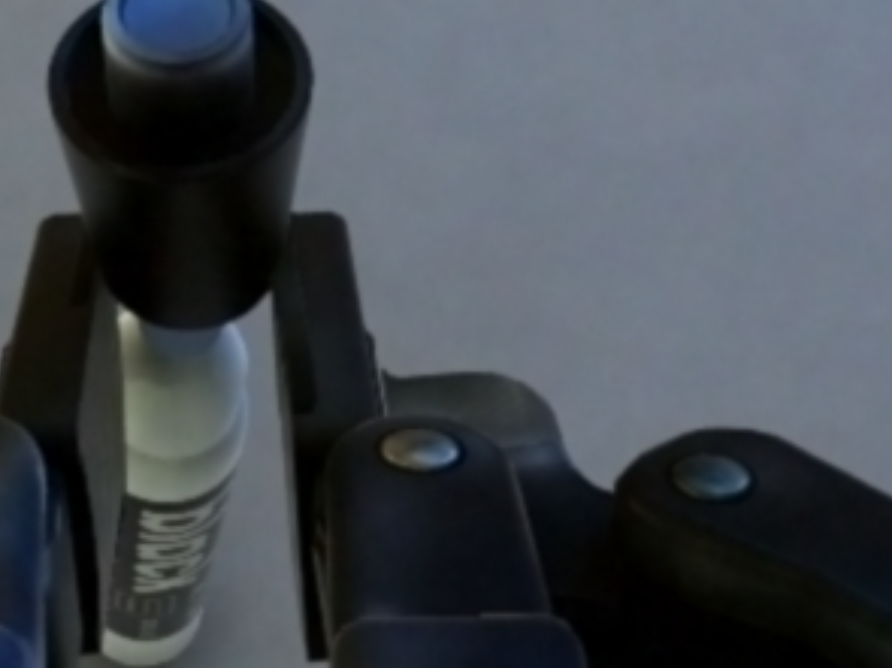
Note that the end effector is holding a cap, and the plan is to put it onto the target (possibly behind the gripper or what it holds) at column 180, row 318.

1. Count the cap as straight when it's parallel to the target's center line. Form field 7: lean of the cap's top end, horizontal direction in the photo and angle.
Left, 6°
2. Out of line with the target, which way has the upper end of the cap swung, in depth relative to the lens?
Away from the lens
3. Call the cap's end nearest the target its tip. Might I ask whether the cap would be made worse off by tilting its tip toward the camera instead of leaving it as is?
Yes
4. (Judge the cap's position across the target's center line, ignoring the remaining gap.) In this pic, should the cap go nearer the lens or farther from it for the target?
Farther
